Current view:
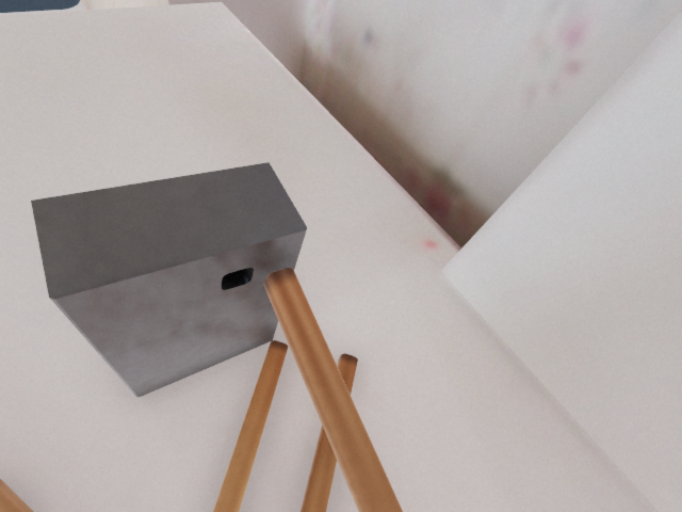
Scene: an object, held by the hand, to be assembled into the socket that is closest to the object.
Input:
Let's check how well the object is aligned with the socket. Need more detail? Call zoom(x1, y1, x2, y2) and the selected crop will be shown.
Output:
zoom(170, 220, 350, 400)
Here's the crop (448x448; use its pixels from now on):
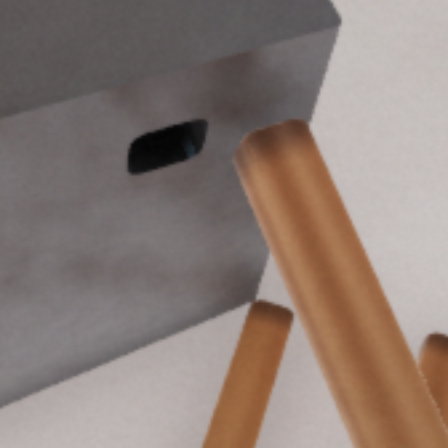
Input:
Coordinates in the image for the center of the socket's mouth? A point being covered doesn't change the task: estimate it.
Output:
[167, 147]
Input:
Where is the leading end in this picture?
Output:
[266, 135]
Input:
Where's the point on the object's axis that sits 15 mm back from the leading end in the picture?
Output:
[324, 266]
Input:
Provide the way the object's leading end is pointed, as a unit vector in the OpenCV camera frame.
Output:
[-0.43, -0.86, 0.26]
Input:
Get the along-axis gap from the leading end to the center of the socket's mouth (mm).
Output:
3.4
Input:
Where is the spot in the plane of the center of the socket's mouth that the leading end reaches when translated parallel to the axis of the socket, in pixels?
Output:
[253, 110]
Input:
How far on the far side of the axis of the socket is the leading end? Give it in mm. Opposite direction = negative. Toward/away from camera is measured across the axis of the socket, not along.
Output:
+0.5
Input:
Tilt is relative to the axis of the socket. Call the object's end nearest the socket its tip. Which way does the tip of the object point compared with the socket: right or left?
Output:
Right
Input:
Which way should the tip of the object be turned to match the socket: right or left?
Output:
Left
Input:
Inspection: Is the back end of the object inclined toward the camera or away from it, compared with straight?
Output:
The back end is inclined 8.2° away from the camera.
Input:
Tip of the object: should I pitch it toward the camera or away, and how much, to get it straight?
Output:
Away, 8.2°
